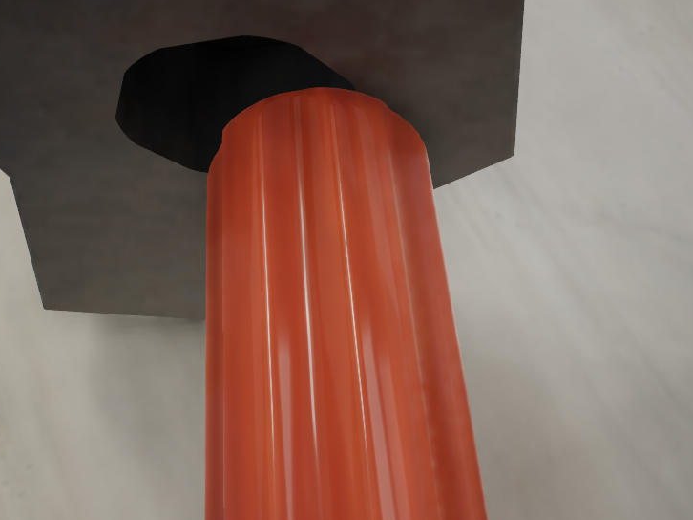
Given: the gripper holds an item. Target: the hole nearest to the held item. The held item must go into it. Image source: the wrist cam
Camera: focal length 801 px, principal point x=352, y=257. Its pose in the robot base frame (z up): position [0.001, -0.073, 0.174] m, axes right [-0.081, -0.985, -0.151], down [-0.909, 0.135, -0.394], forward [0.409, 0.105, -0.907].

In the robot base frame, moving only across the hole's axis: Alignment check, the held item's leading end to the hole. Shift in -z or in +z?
+z
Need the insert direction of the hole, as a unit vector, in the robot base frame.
[1.00, -0.01, 0.00]
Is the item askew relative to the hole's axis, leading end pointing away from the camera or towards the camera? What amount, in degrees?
away, 6.7°
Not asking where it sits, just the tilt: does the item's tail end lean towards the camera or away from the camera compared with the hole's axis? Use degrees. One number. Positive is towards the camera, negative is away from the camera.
6.7
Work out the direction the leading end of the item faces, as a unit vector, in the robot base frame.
[0.99, 0.02, -0.11]
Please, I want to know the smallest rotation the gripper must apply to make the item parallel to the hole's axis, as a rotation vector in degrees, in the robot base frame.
[0, -6, -2]
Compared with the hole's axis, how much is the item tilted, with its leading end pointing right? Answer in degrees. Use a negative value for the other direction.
-0.7
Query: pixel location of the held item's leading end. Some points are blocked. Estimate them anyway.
x=315, y=144
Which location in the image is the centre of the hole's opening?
x=238, y=114
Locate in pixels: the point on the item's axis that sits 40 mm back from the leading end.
x=338, y=427
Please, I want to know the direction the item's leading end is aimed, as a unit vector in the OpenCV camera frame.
[-0.09, -0.86, 0.51]
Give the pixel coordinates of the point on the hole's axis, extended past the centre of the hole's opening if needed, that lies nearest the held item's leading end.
x=238, y=148
